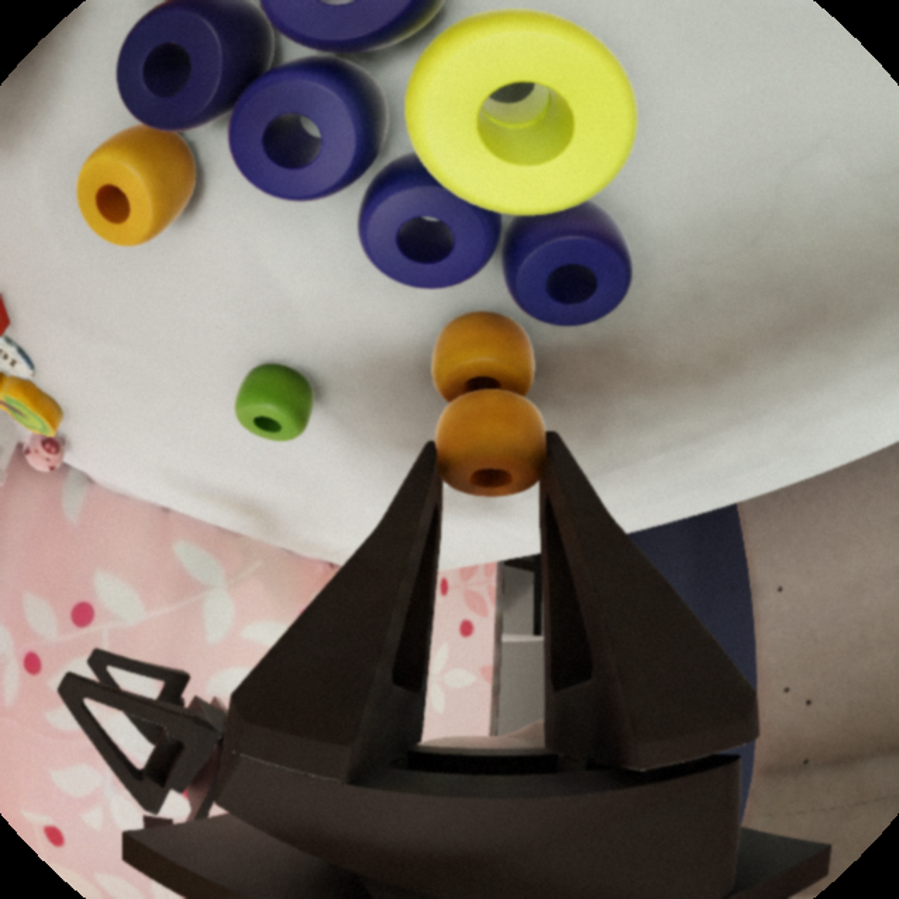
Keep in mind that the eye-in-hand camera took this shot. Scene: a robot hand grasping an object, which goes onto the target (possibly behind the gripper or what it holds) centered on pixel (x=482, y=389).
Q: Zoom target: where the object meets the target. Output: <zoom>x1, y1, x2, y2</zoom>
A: <zoom>380, 300, 590, 510</zoom>
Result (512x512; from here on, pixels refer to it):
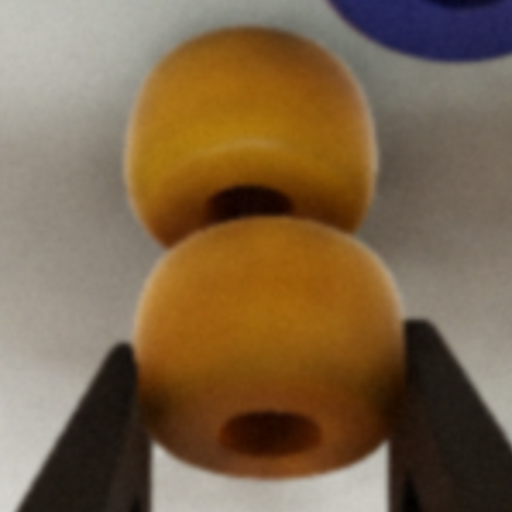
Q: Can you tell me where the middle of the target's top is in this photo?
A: (249, 216)
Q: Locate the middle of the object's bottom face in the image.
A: (270, 282)
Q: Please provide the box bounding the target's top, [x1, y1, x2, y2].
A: [135, 140, 364, 280]
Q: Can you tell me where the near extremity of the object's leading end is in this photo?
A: (272, 207)
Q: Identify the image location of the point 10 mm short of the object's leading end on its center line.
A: (270, 361)
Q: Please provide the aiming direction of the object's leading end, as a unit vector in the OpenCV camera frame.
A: [0.05, -0.87, 0.49]
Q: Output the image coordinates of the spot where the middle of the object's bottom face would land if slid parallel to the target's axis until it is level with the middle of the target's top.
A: (270, 236)
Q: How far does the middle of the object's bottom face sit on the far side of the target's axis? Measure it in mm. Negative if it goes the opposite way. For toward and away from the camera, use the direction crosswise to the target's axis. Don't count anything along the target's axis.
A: 3
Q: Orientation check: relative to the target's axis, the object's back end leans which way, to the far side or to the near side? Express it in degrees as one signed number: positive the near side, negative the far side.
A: 1
